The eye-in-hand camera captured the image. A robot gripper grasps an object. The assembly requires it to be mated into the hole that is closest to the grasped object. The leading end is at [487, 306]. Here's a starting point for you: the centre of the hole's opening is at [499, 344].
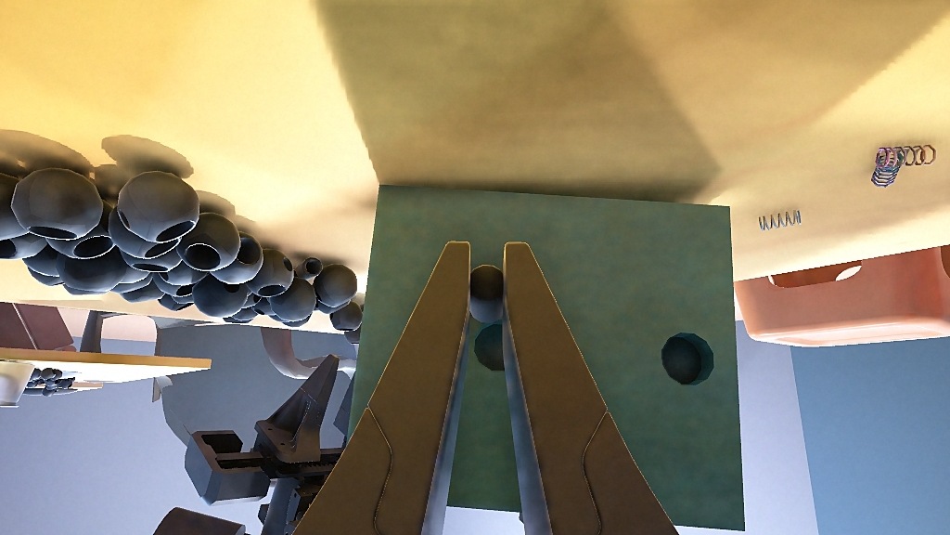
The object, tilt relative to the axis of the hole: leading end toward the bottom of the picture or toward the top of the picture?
down

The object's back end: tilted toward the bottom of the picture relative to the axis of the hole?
no

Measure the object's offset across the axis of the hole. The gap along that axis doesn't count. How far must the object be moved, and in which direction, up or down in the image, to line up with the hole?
5.4 mm down

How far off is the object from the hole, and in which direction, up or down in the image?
5.4 mm up

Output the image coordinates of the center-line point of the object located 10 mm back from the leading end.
[486, 287]

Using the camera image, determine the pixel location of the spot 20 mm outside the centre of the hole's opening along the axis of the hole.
[501, 334]

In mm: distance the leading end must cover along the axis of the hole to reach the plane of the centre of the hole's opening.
Hard to tell from nearly end-on: roughly 16 to 30 mm. A look from the side would settle it.

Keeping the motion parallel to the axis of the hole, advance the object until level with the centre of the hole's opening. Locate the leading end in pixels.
[487, 323]

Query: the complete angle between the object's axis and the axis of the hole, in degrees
11
